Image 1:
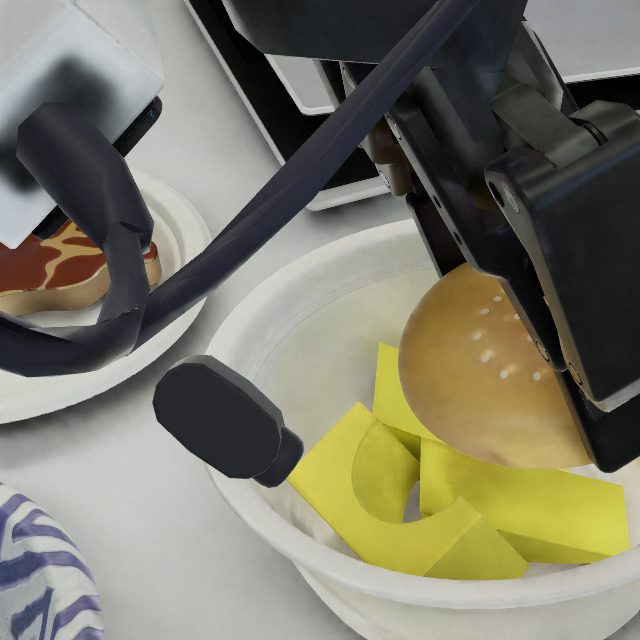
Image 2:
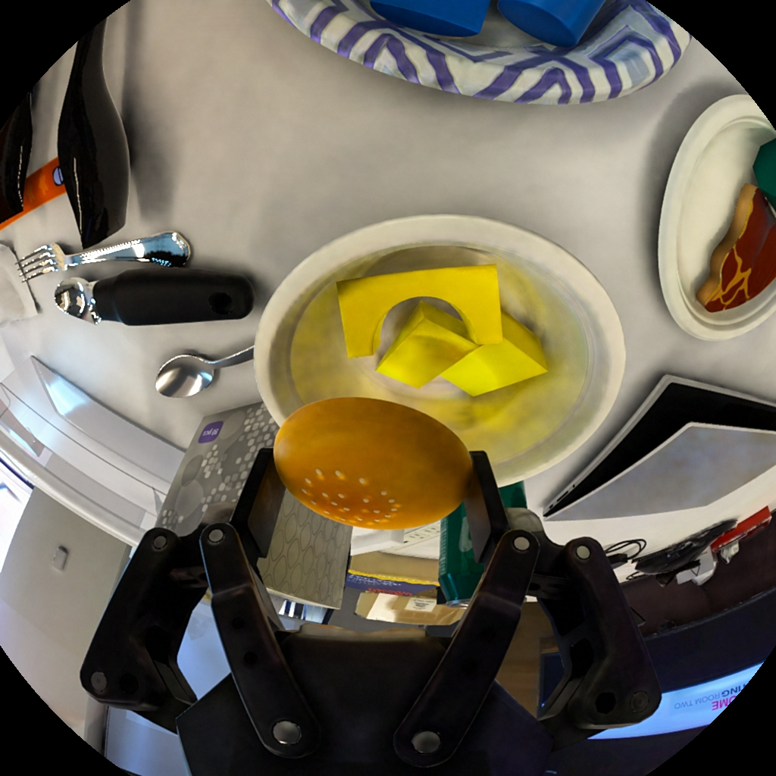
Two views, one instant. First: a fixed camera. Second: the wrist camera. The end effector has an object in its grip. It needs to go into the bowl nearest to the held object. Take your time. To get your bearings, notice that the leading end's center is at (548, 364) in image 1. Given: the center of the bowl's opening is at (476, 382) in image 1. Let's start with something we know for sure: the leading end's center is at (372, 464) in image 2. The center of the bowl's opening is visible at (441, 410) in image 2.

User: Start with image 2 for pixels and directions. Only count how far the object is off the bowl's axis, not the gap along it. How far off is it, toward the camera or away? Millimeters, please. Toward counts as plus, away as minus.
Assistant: -7.6 mm
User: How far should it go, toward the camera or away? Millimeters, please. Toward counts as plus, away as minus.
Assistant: +7.6 mm
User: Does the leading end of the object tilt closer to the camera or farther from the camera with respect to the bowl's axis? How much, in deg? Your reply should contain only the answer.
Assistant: farther, 3°
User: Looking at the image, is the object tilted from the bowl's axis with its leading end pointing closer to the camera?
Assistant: no
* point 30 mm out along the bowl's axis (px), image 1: (475, 295)
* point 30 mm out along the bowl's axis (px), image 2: (441, 476)
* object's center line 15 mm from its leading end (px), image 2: (367, 499)
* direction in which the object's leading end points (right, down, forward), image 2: [0.10, -0.69, 0.72]
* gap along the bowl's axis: 22.9 mm
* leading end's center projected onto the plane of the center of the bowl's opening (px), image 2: (379, 417)
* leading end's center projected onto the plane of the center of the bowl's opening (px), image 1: (547, 430)
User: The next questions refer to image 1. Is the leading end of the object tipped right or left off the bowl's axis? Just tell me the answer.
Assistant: right
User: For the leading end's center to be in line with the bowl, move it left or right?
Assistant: left
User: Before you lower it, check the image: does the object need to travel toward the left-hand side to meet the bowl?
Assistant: Yes
